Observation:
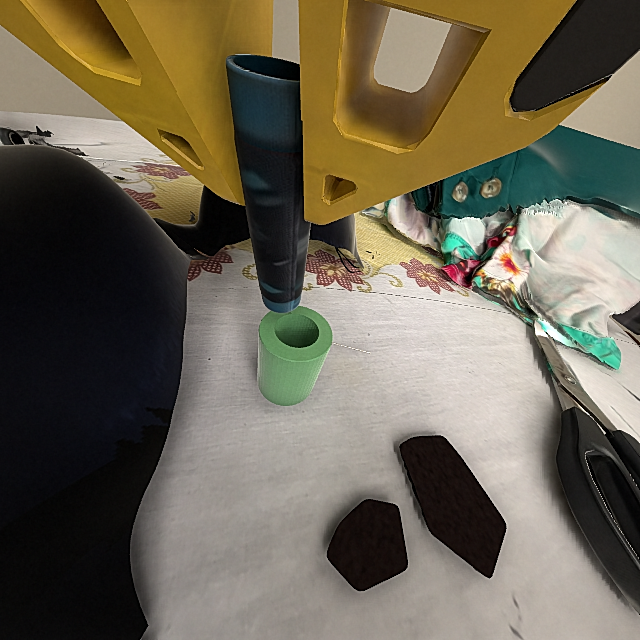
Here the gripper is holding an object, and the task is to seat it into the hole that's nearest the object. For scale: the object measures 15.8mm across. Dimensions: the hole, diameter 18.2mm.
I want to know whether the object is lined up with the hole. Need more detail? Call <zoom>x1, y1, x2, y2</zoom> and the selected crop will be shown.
<zoom>160, 60, 470, 370</zoom>
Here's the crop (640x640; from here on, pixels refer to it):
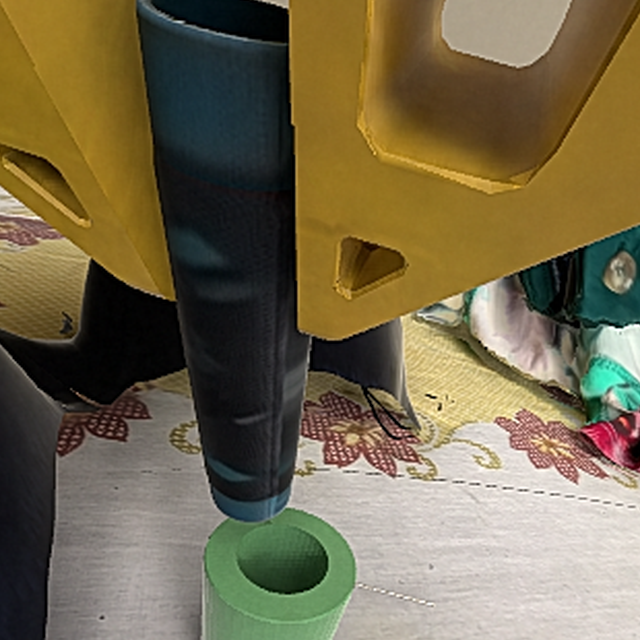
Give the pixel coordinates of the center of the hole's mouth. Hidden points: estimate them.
(283, 556)
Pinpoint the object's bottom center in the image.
(251, 490)
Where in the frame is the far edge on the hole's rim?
(287, 525)
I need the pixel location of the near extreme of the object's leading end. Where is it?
(245, 523)
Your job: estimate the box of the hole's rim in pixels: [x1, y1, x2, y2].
[236, 524, 328, 594]
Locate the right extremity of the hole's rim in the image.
(328, 564)
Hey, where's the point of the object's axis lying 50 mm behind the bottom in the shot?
(243, 150)
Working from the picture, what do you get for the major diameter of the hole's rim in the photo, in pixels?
93 px
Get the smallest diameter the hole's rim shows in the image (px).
69 px
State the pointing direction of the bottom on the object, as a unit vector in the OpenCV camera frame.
[-0.14, 0.52, 0.84]
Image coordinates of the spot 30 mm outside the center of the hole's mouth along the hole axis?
(313, 422)
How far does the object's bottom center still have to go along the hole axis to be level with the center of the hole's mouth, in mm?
9.5 mm
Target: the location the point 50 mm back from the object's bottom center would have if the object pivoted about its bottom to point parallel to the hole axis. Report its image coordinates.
(295, 136)
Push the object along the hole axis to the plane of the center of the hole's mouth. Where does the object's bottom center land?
(247, 525)
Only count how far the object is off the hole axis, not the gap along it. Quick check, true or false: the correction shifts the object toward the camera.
True
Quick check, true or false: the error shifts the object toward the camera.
False
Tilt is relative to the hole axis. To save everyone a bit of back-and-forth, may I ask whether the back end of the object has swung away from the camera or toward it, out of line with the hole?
Toward
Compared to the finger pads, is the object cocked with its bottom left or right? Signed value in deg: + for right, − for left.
0
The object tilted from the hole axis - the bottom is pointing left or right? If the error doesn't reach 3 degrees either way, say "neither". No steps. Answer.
right
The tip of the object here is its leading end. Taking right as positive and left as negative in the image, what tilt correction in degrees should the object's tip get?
-4°
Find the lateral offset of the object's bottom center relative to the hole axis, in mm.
10.6 mm
